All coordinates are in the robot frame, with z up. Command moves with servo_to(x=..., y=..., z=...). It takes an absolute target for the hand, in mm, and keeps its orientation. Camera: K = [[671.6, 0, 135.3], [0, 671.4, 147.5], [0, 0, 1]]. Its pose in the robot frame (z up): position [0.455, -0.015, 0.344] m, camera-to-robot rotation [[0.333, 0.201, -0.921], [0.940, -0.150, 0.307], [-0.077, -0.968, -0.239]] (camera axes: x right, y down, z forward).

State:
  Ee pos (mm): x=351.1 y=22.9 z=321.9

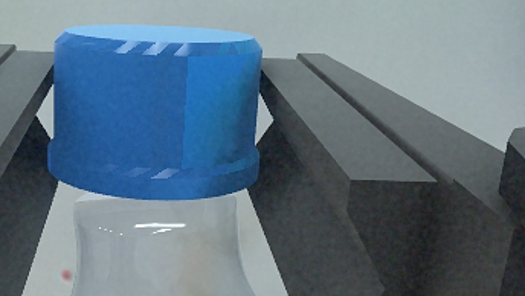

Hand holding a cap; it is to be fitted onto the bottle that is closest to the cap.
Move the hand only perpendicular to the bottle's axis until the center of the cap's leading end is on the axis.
servo_to(x=351.5, y=22.6, z=321.9)
